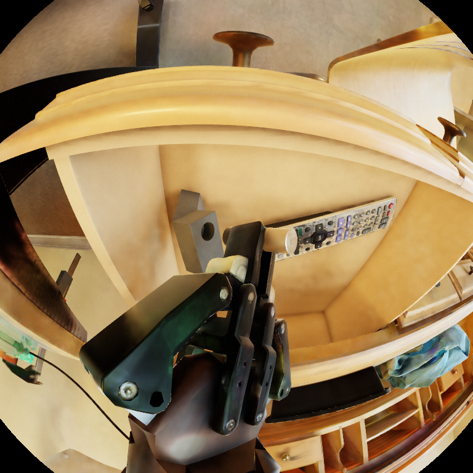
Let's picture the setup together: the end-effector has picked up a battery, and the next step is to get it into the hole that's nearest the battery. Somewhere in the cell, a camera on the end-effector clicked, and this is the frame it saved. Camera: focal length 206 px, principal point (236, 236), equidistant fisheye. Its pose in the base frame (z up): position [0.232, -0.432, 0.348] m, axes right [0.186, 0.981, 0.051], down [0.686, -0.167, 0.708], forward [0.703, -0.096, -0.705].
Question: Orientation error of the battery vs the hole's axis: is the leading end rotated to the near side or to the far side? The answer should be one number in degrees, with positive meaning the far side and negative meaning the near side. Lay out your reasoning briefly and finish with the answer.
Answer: If it were straight, the battery would be seen about 53° from end-on
It's seen about 45° from end-on
Its rear end leans 53 - 45 = 8° to the near side, so its leading end points to the far side
Answer: 8
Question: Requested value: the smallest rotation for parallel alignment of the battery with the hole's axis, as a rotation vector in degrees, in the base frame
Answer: [-2, 4, -7]
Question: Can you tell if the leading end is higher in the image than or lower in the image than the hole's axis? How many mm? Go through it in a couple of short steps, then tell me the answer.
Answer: Leading end at (229, 237), hole at (208, 231)
Gap along the axis ≈ 27.1 mm
Pushed straight in, it lands at (202, 232)
Its miss has a component of 2.0 px toward the bottom of the picture
Scale that way ≈ 1.28 px/mm
Offset = 2.0 / 1.28 = 1.6 mm
Answer: Lower, 1.6 mm
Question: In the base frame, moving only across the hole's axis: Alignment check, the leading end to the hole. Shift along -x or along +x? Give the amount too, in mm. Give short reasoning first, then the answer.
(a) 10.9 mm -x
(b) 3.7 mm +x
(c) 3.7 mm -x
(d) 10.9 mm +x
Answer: Move toward the bottom of the picture ≈ -1.5 mm, along [0.65, -0.32, 0.69]
Move to the far side ≈ 6.3 mm, along [0.74, 0.47, -0.48]
x: -1.5 × 0.65 + 6.3 × 0.74 = 3.7 mm
Answer: b
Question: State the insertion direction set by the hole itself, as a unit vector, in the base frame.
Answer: [0.17, -0.82, -0.54]
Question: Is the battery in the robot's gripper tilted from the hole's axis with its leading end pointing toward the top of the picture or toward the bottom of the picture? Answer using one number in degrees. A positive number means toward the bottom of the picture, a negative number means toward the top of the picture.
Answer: 4
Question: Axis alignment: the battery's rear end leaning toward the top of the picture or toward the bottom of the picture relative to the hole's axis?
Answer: Up
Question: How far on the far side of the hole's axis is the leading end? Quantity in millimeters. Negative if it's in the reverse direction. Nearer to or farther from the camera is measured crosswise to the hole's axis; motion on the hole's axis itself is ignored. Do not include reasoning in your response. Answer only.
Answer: -6.3
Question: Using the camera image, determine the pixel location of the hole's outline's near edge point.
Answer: (201, 230)
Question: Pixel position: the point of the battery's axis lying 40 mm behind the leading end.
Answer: (279, 240)
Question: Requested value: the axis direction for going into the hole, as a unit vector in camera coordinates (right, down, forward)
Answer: [-0.80, -0.13, 0.58]
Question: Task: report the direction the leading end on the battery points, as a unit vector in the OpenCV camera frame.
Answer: [-0.73, -0.05, 0.68]
